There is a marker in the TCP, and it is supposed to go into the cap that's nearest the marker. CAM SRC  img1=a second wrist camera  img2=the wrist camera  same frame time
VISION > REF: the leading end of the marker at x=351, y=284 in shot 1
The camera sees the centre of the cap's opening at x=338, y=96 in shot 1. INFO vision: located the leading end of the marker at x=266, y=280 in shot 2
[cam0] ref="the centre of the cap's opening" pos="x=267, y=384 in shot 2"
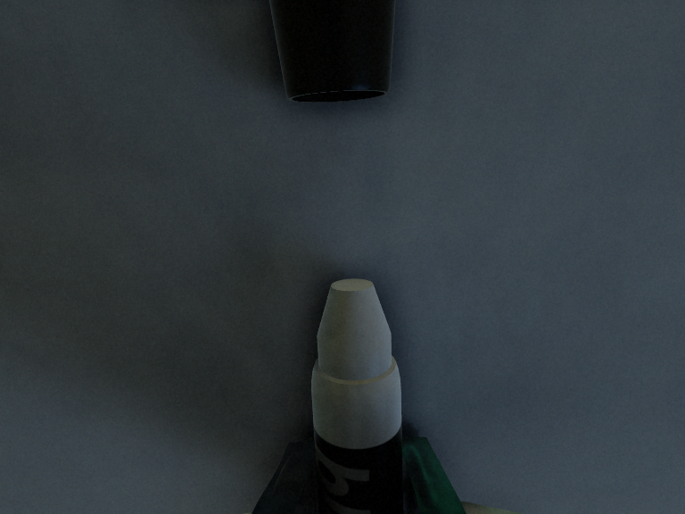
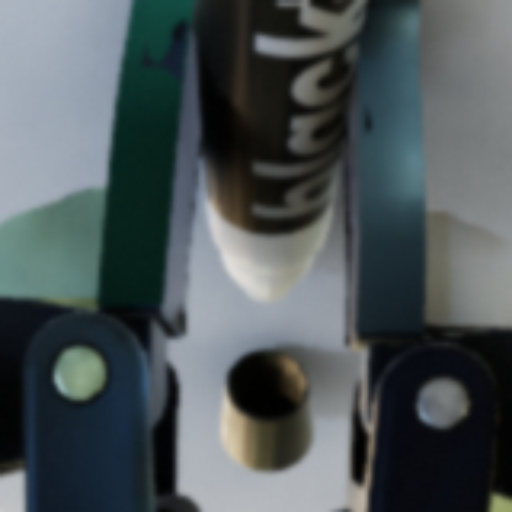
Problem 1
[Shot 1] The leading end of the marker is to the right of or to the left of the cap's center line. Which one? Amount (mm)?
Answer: 1 mm right

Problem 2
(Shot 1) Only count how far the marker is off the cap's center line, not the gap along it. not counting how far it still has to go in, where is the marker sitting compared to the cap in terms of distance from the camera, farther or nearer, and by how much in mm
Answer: farther, 2 mm

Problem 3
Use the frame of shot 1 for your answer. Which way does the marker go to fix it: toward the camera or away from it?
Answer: Toward the camera, 2 mm.

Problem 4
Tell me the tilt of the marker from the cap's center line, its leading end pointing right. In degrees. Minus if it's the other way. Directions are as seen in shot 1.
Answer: +1

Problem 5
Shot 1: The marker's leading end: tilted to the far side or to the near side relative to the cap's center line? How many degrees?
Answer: 5° to the far side

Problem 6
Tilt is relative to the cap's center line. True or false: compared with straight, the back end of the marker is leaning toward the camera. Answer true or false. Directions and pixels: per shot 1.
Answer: true
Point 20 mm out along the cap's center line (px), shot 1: x=345, y=221
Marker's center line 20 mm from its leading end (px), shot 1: x=355, y=380
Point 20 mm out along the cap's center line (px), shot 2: x=268, y=332
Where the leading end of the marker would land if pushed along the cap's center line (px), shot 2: x=265, y=374
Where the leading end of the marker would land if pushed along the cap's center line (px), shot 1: x=341, y=98
